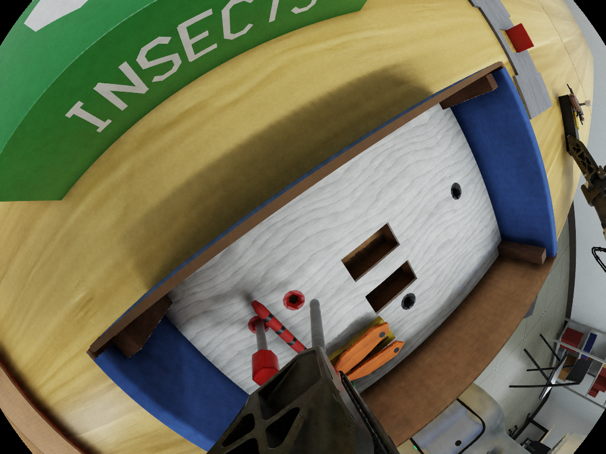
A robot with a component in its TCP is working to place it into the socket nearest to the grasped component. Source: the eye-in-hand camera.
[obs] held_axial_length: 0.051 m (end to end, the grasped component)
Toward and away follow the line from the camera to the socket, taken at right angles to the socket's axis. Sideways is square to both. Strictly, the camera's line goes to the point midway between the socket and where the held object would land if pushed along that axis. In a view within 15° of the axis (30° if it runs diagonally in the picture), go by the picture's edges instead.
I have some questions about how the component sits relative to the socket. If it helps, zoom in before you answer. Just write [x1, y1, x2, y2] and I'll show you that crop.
[270, 250, 370, 350]
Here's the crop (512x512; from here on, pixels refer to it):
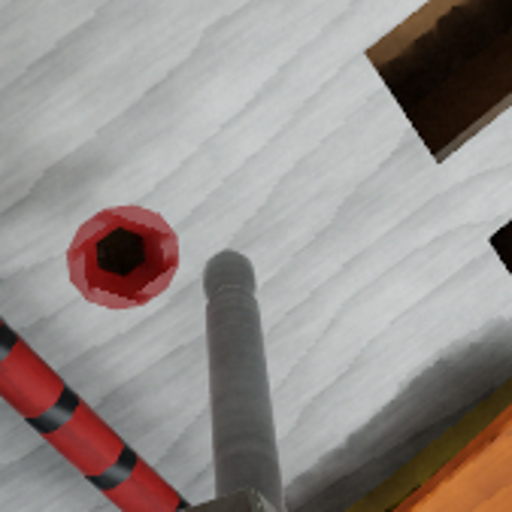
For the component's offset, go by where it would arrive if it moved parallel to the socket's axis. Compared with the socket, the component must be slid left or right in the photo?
Left
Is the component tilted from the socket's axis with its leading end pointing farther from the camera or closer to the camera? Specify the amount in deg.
1.4° closer
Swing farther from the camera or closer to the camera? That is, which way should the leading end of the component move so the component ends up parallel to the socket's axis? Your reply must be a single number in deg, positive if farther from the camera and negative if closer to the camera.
1.4
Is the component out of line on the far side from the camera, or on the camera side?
On the camera side, 1.8 mm.
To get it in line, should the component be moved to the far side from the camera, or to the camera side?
To the far side from the camera, 1.8 mm.
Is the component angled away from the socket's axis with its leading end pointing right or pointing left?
right
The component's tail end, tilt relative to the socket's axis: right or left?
left
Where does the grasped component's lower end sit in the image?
(227, 256)
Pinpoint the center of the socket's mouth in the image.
(123, 258)
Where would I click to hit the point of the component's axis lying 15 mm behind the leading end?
(237, 366)
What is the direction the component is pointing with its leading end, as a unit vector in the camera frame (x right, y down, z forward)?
[-0.01, -0.23, 0.97]
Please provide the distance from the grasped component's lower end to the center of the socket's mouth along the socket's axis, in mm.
13.2
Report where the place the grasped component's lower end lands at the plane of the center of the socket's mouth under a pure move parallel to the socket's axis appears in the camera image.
(187, 200)
